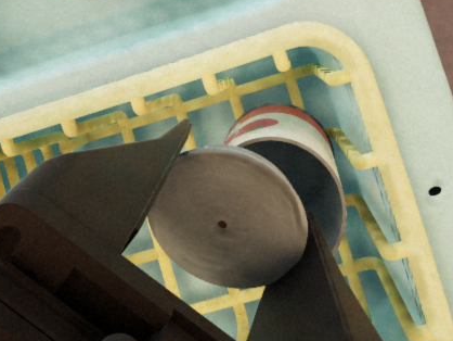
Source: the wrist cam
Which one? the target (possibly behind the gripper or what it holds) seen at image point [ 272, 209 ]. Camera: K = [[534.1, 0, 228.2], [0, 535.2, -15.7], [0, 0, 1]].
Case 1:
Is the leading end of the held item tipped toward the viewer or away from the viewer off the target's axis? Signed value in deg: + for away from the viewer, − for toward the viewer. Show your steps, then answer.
If it were straight, the held item would be seen about 20° from end-on
It's seen about 42° from end-on
Its back end leans 42 - 20 = 22° away from the viewer, so its leading end points toward the viewer
=> -22

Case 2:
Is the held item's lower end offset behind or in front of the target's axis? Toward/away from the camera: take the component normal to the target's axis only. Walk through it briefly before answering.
Leading end at [229, 205], target at [272, 209]
Gap along the axis ≈ 10.5 mm
Pushed straight in, it lands at [232, 193]
Its miss has a component of 7.2 px toward the viewer
Scale that way ≈ 3.29 px/mm
Offset = 7.2 / 3.29 = 2.2 mm
=> in front

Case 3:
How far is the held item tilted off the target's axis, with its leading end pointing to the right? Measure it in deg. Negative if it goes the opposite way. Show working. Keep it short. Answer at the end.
Leading end at [229, 205]
10 mm back along its center line: [221, 230]
If it were straight, that would be at [225, 219]
The difference has a component of 2.6 px to the left
At about 3.68 px/mm, that's 2.6 / 3.68 = 0.7 mm
Its back end leans asin(0.7 / 10) = 4° that way, so its leading end points to the right
=> 4

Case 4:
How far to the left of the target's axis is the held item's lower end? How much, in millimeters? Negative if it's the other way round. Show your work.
Leading end at [229, 205], target at [272, 209]
Gap along the axis ≈ 10.5 mm
Pushed straight in, it lands at [232, 193]
Its miss has a component of 42.2 px to the left
Scale that way ≈ 3.27 px/mm
Offset = 42.2 / 3.27 = 12.9 mm
=> 12.9
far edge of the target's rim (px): [261, 278]
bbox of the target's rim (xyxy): [206, 140, 341, 279]
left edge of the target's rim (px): [205, 195]
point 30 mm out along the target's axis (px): [270, 253]
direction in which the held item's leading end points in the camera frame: [0.23, -0.29, 0.93]
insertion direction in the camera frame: [0.10, 0.05, 0.99]
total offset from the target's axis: 13.1 mm
